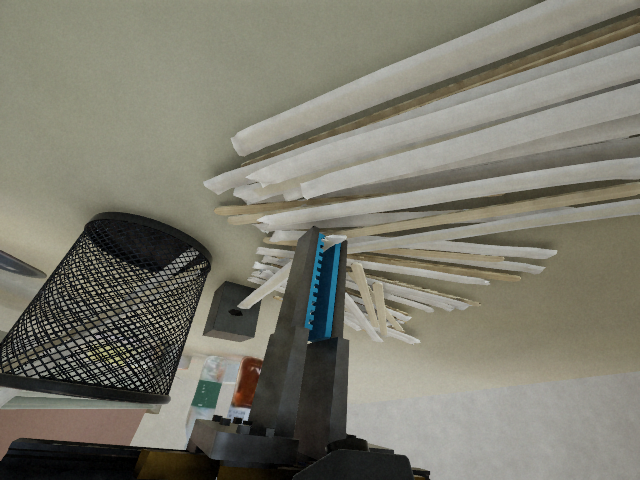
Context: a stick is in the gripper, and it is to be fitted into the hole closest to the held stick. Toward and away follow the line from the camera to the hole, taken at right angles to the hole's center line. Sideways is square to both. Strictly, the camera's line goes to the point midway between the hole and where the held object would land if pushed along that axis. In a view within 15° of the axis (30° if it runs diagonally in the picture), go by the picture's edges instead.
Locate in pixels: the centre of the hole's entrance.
(235, 312)

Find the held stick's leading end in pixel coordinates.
(242, 307)

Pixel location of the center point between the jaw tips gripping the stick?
(322, 241)

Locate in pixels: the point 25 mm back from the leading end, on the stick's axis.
(252, 300)

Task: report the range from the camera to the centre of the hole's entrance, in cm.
26.1 cm

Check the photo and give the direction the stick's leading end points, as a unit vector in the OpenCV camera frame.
[-0.51, 0.41, 0.75]

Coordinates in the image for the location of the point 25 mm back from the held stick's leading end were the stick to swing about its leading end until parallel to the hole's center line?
(252, 301)

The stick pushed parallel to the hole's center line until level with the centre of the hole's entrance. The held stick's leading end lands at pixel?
(242, 307)

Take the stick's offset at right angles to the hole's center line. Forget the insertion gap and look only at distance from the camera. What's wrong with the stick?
Too far from the camera.

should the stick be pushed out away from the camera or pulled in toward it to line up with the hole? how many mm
pulled in toward the camera, 7.0 mm

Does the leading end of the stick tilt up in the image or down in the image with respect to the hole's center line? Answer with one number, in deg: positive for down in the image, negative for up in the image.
2.1

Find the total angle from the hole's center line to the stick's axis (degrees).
2.1
